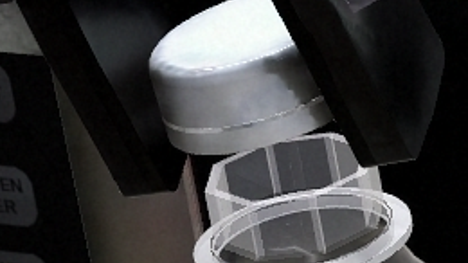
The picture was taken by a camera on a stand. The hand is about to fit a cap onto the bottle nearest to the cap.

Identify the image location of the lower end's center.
(274, 106)
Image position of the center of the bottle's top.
(288, 167)
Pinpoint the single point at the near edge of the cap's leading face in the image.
(281, 144)
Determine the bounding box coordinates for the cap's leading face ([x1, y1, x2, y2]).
[170, 58, 378, 157]
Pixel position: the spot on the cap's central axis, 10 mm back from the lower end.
(250, 37)
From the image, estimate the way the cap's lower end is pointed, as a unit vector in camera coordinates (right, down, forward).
[0.29, 0.89, 0.36]
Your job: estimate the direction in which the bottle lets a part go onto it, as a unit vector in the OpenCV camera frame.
[0.15, 0.91, 0.39]
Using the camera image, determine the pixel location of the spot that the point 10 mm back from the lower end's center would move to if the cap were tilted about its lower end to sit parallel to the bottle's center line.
(260, 35)
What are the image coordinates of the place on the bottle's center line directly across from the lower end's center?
(274, 94)
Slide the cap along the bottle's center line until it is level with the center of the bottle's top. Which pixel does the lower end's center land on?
(288, 180)
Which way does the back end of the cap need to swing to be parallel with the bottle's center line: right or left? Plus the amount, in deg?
8° right
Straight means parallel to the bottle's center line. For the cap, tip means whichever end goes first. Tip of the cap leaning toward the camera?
Yes
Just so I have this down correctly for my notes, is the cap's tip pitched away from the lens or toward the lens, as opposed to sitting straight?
Toward
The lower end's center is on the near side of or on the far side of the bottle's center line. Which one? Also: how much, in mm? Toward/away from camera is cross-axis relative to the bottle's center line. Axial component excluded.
4 mm to the near side
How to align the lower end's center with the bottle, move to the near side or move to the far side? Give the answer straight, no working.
Far side
